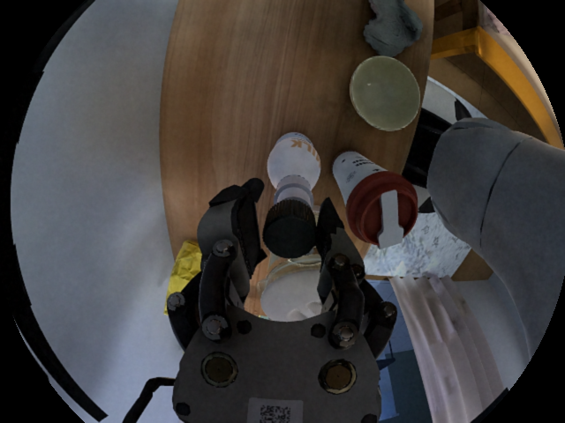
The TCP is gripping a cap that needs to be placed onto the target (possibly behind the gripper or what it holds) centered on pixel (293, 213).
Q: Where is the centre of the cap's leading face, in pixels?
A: x=290, y=221
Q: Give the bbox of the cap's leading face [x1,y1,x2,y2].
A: [266, 199, 315, 240]
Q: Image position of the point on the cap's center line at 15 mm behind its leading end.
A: x=290, y=235
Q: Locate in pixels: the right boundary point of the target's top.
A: x=311, y=213
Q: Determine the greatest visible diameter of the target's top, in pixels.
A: 36 px
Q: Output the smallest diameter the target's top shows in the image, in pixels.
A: 31 px
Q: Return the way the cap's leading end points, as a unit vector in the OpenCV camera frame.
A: [0.05, -0.48, 0.87]
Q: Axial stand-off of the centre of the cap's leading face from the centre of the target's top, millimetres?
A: 15.8 mm
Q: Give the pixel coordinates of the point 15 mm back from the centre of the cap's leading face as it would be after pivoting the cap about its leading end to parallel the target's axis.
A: x=290, y=235
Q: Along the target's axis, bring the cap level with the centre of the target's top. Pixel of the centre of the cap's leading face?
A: x=291, y=209
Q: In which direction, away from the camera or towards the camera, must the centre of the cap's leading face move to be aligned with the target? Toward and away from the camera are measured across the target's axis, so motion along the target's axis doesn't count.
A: away
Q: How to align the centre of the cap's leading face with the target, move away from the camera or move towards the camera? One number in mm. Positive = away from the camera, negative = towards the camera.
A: +3.0
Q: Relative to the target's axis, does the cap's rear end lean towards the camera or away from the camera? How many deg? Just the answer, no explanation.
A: 0°
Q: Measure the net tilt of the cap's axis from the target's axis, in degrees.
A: 0°
